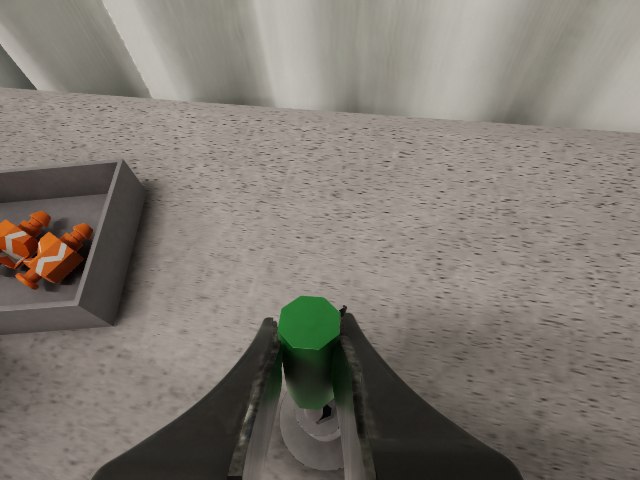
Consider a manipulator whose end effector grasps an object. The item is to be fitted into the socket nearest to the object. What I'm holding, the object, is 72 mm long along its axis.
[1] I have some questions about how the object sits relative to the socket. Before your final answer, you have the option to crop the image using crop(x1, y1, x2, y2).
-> crop(260, 370, 360, 470)
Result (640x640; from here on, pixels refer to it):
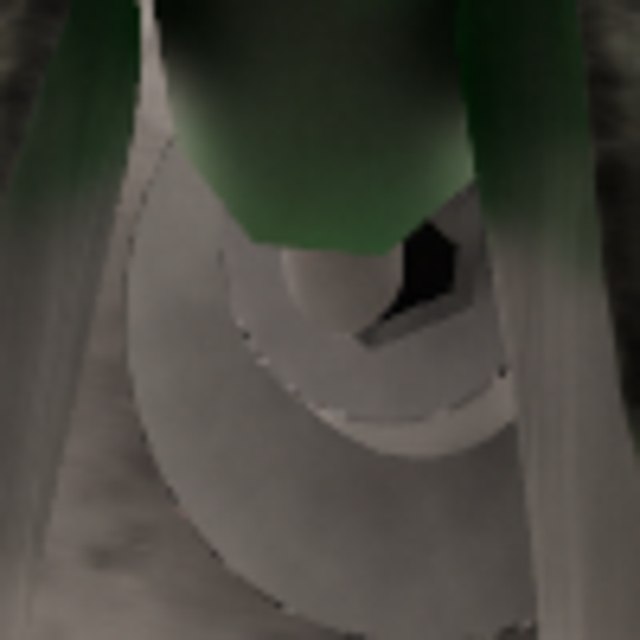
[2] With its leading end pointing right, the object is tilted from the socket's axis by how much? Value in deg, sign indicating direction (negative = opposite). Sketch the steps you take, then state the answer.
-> Leading end at (345, 310)
30 mm back along its center line: (336, 111)
If it were straight, that would be at (297, 245)
The difference has a component of 35.9 px right
At about 18.96 px/mm, that's 35.9 / 18.96 = 1.9 mm
Its upper end leans asin(1.9 / 30) = 4° that way, so its leading end points left
=> -4
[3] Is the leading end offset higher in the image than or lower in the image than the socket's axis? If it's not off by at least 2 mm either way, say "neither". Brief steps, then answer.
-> Leading end at (345, 310), socket at (388, 233)
Gap along the axis ≈ 3.5 mm
Pushed straight in, it lands at (350, 316)
Its miss has a component of 83.0 px toward the bottom of the picture
Scale that way ≈ 17.08 px/mm
Offset = 83.0 / 17.08 = 4.9 mm
=> Lower
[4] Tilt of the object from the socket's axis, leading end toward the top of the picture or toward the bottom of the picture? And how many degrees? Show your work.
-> Leading end at (345, 310)
30 mm back along its center line: (336, 111)
If it were straight, that would be at (297, 245)
The difference has a component of 135.6 px toward the top of the picture
At about 20.46 px/mm, that's 135.6 / 20.46 = 6.6 mm
Its upper end leans asin(6.6 / 30) = 13° that way, so its leading end points toward the bottom of the picture
=> Down, 13 degrees
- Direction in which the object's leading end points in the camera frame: [0.01, 0.70, 0.72]
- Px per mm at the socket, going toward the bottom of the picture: 16.8
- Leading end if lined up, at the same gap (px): (385, 225)
